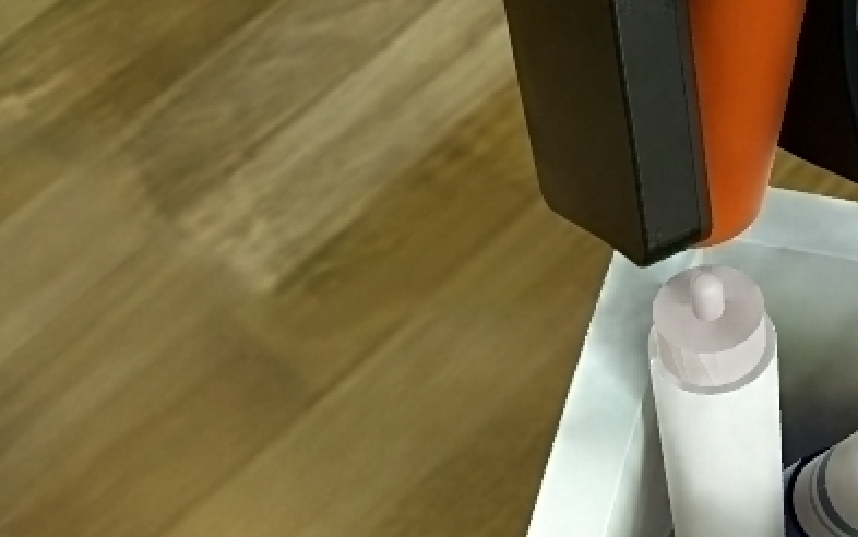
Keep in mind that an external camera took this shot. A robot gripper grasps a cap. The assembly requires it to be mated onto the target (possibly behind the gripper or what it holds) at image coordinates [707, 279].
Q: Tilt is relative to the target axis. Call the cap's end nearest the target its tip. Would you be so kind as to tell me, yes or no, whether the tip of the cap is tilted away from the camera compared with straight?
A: No
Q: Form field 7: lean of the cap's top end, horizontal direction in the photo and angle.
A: Right, 3°
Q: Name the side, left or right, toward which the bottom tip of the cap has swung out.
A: left
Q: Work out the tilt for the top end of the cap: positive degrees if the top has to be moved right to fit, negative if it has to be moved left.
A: -3°
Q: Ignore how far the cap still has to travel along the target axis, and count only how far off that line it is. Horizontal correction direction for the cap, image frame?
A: right
